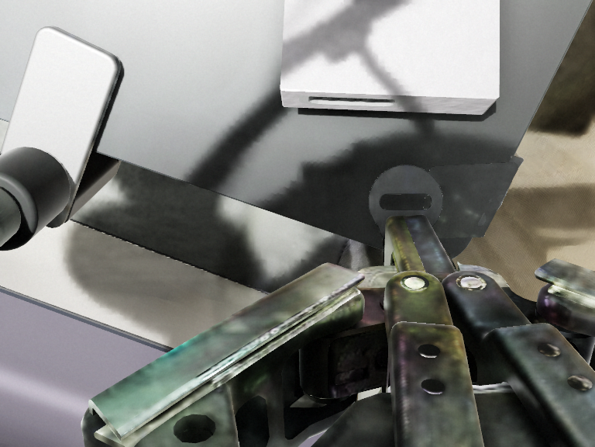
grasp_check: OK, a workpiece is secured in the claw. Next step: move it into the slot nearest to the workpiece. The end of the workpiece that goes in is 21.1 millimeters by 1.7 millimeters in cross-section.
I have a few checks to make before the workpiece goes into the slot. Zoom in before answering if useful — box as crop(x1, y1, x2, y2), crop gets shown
crop(285, 0, 595, 310)
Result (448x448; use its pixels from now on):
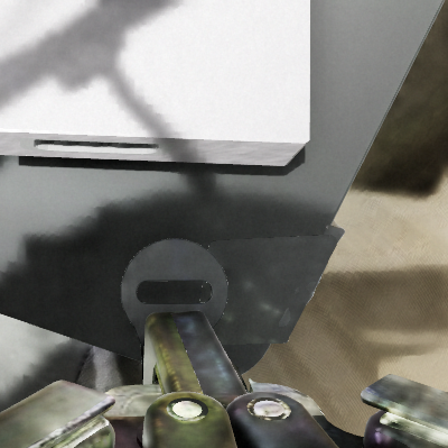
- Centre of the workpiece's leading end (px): (173, 238)
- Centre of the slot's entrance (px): (95, 147)
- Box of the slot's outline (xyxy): [34, 139, 158, 153]
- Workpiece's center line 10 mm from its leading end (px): (173, 288)
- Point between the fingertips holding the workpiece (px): (170, 354)
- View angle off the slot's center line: 71°
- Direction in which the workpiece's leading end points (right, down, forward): [0.00, -1.00, 0.00]
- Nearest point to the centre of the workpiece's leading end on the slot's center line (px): (92, 243)
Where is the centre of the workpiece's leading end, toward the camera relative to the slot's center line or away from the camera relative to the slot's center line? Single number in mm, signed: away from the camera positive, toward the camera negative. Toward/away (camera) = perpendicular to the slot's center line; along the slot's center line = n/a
-6.6
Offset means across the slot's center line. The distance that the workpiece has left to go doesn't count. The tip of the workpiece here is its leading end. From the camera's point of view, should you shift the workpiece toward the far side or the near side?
The far side
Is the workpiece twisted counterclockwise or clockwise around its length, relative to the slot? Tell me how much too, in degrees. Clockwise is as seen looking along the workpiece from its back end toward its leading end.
5° counterclockwise
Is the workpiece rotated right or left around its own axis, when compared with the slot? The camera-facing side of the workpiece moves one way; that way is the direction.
Left
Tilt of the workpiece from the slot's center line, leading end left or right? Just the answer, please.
Left
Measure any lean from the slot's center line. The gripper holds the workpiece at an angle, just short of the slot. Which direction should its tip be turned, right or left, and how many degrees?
Right, 2 degrees
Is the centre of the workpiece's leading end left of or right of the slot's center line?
Right
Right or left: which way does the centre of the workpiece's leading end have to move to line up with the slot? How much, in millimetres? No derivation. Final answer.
16.5 mm left
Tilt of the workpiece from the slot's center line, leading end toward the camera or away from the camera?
Toward
